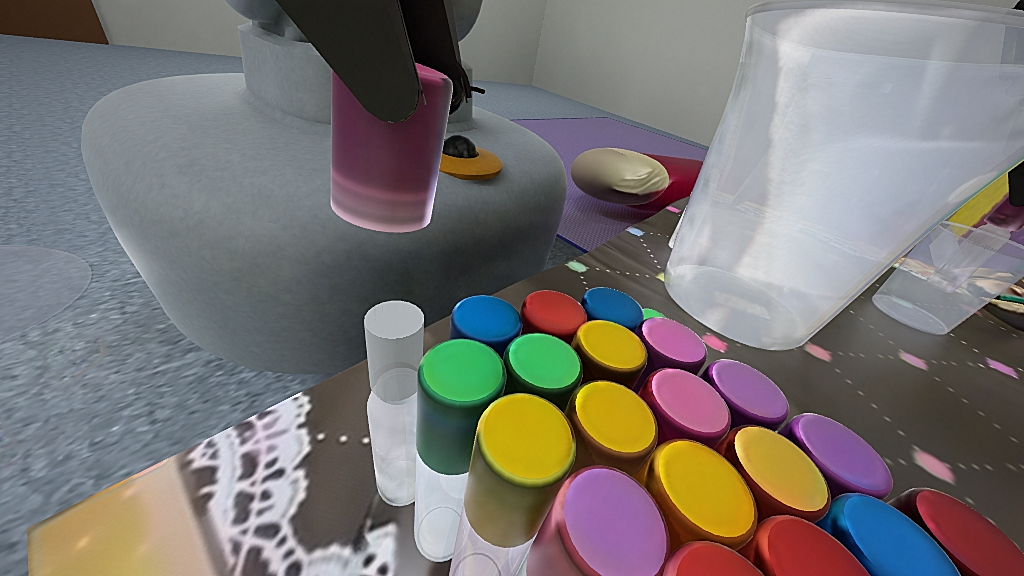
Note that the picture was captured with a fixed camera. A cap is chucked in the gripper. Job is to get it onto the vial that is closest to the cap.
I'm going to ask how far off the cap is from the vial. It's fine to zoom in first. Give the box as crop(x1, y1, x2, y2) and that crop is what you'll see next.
crop(150, 0, 530, 380)
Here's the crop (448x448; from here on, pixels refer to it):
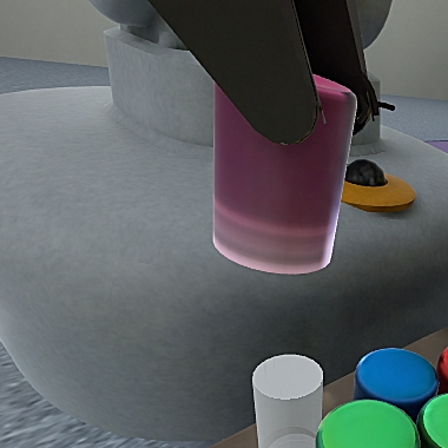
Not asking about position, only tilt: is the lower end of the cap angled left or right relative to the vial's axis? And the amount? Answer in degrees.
left, 6.8 degrees
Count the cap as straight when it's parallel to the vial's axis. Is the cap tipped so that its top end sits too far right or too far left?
right
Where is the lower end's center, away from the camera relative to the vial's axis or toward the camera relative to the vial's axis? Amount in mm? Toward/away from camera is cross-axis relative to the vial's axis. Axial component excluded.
away, 1 mm
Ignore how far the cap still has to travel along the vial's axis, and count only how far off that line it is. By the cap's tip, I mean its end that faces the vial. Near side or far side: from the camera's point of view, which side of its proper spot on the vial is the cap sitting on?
Far side
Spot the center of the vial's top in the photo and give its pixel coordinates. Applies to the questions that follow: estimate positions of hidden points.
[288, 375]
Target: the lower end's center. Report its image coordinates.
[274, 247]
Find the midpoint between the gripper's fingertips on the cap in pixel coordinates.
[336, 143]
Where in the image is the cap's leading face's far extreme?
[274, 225]
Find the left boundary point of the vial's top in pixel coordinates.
[252, 377]
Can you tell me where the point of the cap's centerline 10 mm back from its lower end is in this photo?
[281, 182]
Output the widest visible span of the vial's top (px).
70 px
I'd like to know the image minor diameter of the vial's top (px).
45 px
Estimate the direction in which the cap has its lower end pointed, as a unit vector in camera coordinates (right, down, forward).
[-0.28, 0.80, 0.54]
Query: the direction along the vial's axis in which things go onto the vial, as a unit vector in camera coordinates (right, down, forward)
[-0.17, 0.80, 0.58]
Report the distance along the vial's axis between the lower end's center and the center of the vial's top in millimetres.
25 mm
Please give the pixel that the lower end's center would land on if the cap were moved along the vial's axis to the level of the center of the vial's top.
[280, 372]
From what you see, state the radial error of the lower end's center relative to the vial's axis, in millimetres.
2 mm
